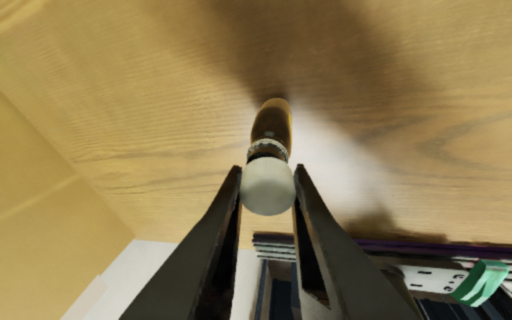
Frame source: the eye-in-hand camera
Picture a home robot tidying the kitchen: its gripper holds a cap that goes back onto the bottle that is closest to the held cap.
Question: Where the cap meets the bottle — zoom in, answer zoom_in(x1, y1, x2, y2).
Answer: zoom_in(220, 140, 320, 240)
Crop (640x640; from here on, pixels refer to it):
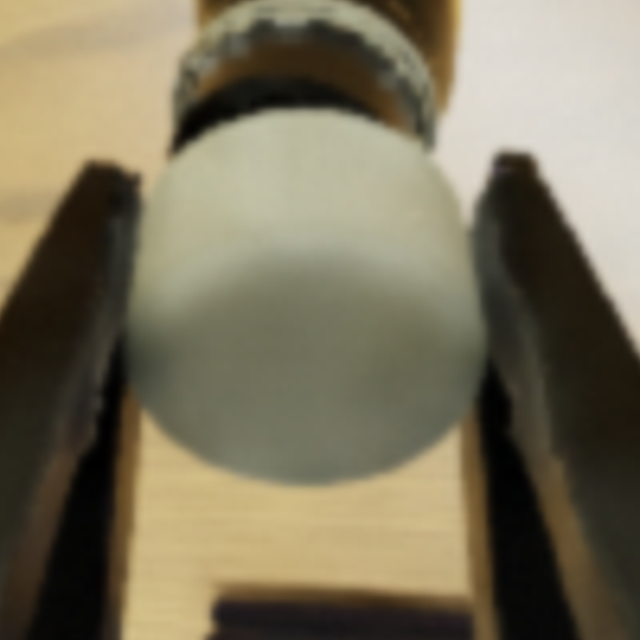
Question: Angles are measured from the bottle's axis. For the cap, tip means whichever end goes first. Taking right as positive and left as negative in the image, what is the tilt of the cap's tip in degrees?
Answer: -8.3°
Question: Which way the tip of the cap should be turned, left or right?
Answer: It should be turned to the right.
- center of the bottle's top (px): [284, 185]
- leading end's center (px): [301, 245]
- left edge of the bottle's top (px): [165, 156]
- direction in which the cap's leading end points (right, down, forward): [0.05, -0.54, 0.84]
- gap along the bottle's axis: 9 mm
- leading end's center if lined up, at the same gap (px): [270, 239]
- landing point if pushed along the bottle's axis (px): [313, 191]
